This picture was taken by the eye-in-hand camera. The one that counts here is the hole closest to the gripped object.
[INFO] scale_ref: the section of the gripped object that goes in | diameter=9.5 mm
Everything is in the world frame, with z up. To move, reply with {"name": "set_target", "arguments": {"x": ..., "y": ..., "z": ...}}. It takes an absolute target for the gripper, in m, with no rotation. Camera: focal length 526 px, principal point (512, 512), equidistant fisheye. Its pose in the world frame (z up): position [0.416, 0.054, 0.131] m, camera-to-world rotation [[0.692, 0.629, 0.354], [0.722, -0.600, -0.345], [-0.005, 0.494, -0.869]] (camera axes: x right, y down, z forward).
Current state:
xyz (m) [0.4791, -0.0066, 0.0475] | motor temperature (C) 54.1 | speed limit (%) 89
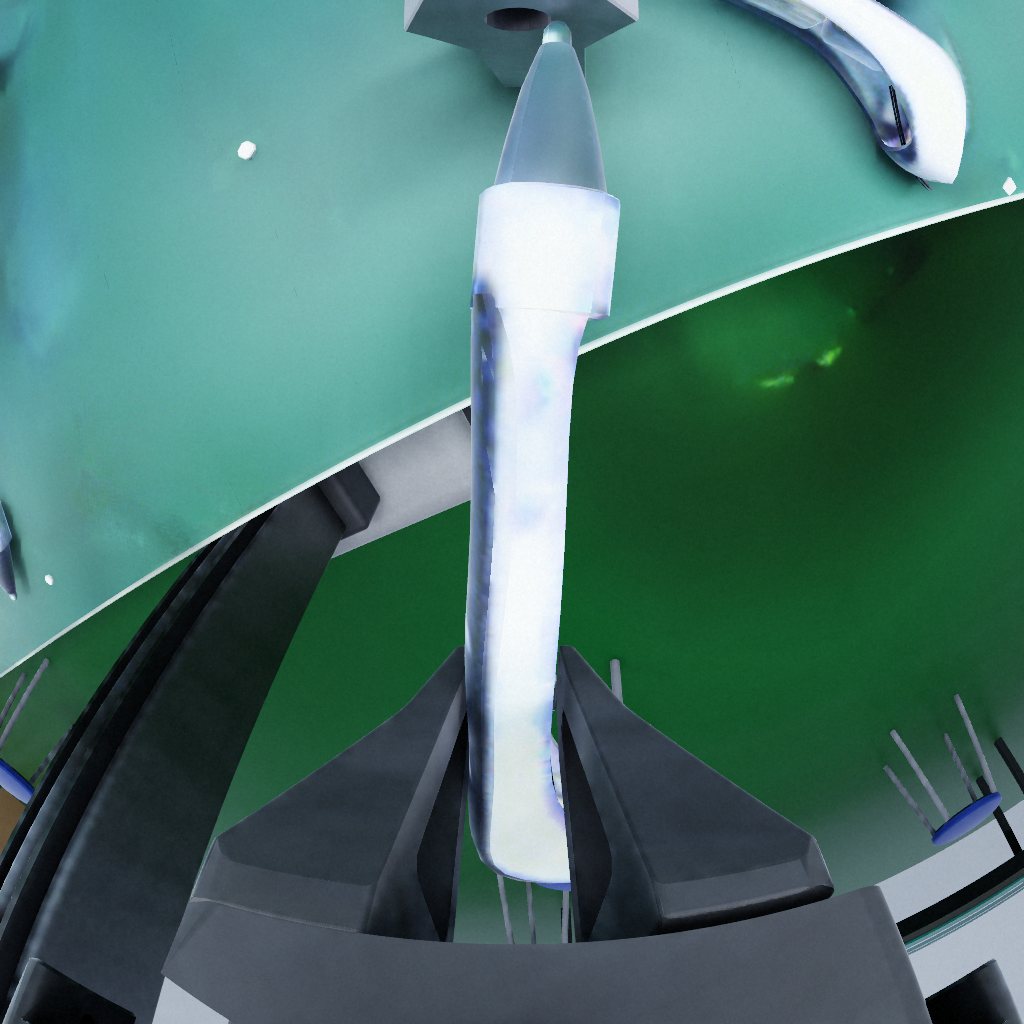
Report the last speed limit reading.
89%
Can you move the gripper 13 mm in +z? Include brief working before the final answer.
Now at [0.4791, -0.0066, 0.0475]
Move by [0.0000, 0.0000, 0.0130]
x: 0.4791 + 0.0000 = 0.4791
y: -0.0066 + 0.0000 = -0.0066
z: 0.0475 + 0.0130 = 0.0605
Final answer: {"name": "set_target", "arguments": {"x": 0.4791, "y": -0.0066, "z": 0.0605}}
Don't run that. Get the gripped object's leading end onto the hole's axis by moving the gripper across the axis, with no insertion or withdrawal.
{"name": "set_target", "arguments": {"x": 0.4747, "y": -0.0111, "z": 0.0431}}
